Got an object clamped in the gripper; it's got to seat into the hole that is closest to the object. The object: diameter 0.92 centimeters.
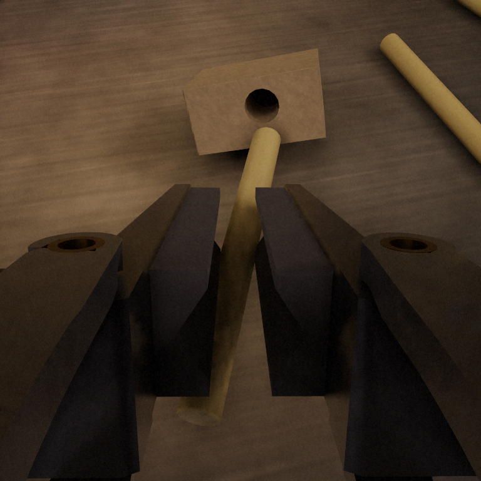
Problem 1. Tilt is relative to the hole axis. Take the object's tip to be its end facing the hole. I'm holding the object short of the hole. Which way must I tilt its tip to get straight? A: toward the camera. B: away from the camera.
B

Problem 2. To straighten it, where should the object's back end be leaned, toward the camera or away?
It should be leaned toward the camera.

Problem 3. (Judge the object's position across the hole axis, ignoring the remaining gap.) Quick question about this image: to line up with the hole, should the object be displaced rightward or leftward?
It should be displaced leftward.

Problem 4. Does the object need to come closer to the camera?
Yes.
